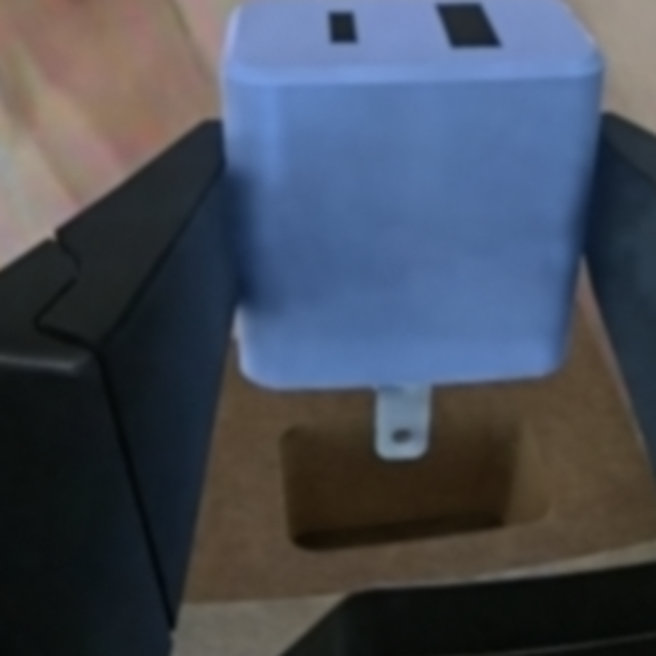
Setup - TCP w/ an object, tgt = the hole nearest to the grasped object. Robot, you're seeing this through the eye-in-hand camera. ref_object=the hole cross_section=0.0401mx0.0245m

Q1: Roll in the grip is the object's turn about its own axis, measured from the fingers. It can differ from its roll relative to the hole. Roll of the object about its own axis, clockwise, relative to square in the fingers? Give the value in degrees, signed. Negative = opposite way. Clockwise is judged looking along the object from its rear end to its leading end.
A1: -1

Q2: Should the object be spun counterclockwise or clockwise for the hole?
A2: Counterclockwise

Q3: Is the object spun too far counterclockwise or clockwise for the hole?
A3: Clockwise

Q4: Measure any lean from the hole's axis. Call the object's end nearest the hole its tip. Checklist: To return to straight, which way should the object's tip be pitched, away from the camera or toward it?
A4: The tip should be pitched 7° away from the camera.

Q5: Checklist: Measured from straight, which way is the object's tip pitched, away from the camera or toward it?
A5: The tip is pitched 7° toward the camera.

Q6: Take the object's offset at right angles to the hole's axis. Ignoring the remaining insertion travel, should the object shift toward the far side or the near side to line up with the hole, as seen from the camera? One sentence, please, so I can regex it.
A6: It should shift toward the far side.

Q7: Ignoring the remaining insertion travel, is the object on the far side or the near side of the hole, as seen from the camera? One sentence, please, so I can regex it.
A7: It is on the near side.

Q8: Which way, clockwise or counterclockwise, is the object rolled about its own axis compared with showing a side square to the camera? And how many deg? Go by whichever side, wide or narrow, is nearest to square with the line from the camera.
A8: Counterclockwise, 6 deg
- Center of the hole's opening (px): (412, 473)
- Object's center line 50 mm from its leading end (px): (408, 81)
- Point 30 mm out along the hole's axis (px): (420, 345)
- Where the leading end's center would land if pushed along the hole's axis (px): (392, 503)
